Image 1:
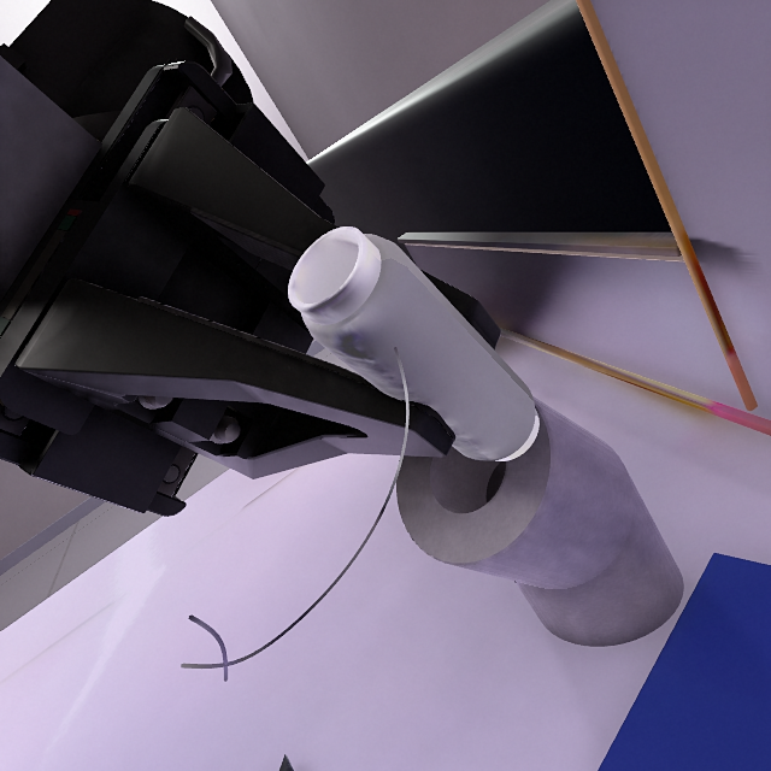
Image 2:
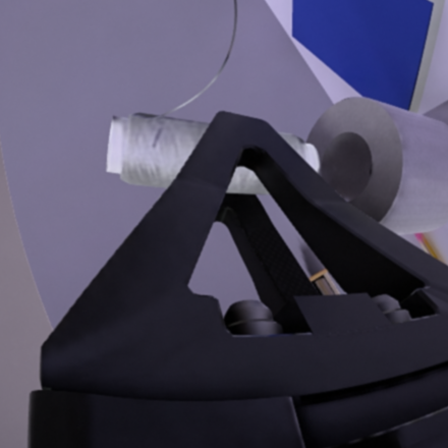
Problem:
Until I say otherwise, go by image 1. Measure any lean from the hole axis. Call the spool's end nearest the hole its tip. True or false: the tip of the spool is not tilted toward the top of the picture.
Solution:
True
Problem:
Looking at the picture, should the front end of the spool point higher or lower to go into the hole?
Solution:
higher
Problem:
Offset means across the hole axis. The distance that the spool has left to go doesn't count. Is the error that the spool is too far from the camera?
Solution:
No
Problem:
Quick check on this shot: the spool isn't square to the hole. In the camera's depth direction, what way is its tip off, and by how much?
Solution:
Away from the camera, 3°
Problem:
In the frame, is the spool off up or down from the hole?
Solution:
up
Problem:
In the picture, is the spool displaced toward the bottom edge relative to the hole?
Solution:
No
